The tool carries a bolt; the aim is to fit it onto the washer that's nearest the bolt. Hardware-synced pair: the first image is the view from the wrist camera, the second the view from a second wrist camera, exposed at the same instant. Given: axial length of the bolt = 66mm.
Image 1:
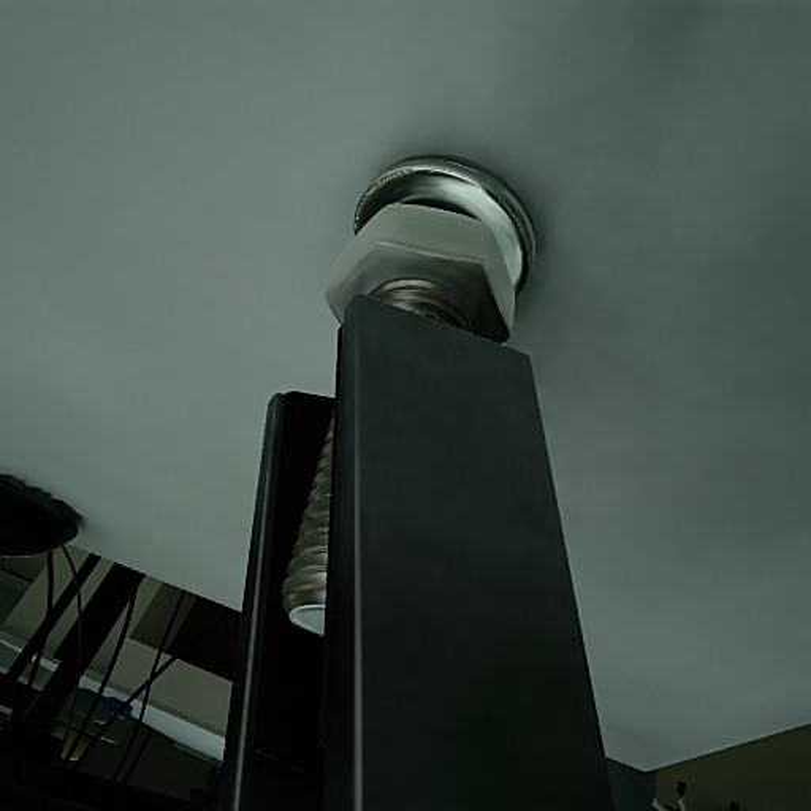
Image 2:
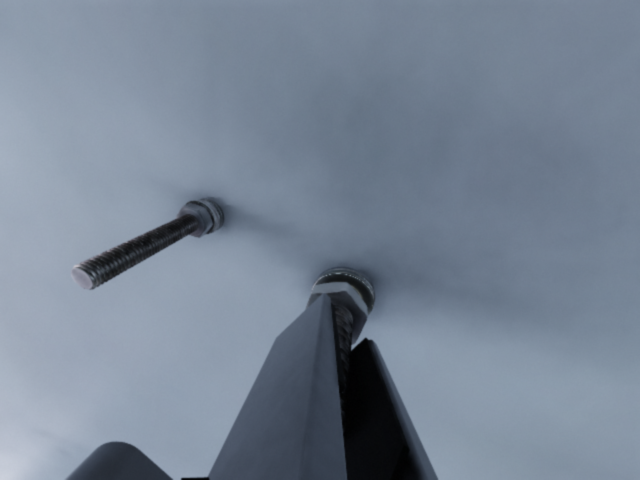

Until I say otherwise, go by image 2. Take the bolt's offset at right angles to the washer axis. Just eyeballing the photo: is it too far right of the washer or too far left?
It's too far left.
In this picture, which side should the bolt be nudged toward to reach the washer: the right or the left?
It should be nudged toward the right.
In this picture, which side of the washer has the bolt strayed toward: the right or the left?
It has strayed toward the left.
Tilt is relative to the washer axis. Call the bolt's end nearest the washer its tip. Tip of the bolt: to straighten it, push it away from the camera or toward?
Toward
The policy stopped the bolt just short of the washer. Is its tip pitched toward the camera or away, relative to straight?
Its tip is pitched away from the camera.
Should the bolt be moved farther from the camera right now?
Yes
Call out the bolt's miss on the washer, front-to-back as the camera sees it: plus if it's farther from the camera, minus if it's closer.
-0.9 mm
